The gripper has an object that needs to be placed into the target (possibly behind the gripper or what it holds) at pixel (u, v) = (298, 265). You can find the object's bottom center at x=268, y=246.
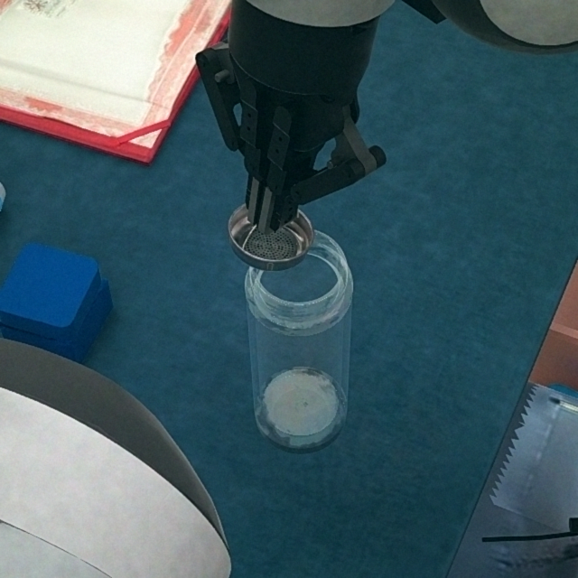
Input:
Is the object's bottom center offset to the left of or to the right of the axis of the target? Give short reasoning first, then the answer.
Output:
Bottom at x=268, y=246, target at x=298, y=265
Gap along the axis ≈ 15.7 mm
Pushed straight in, it lands at x=268, y=261
Its miss has a component of 29.7 px to the left
Scale that way ≈ 1.64 px/mm
Offset = 29.7 / 1.64 = 18.1 mm
Answer: left

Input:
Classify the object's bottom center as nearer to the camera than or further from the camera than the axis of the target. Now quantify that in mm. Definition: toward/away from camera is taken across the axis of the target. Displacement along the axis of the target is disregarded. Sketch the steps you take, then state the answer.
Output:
Bottom at x=268, y=246, target at x=298, y=265
Gap along the axis ≈ 15.7 mm
Pushed straight in, it lands at x=268, y=261
Its miss has a component of 5.1 px further from the camera
Scale that way ≈ 1.35 px/mm
Offset = 5.1 / 1.35 = 3.8 mm
Answer: 3.8 mm further

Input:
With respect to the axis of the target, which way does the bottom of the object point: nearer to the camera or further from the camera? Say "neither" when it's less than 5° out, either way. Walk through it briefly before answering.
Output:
If it were straight, the object would be seen about 35° from end-on
It's seen about 44° from end-on
Its tail end leans 44 - 35 = 9° further from the camera, so its bottom points nearer to the camera
Answer: nearer

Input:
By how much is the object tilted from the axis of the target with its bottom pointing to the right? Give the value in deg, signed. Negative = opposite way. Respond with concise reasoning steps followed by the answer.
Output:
Bottom at x=268, y=246
10 mm back along its center line: x=270, y=235
If it were straight, that would be at x=267, y=237
The difference has a component of 2.5 px to the right
At about 1.68 px/mm, that's 2.5 / 1.68 = 1.5 mm
Its tail end leans asin(1.5 / 10) = 9° that way, so its bottom points to the left
Answer: -9
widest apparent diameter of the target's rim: 85 px
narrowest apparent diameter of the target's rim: 70 px
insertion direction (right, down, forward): [0.01, 0.55, 0.84]
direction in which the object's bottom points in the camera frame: [-0.13, 0.66, 0.74]
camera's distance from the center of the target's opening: 83.2 cm
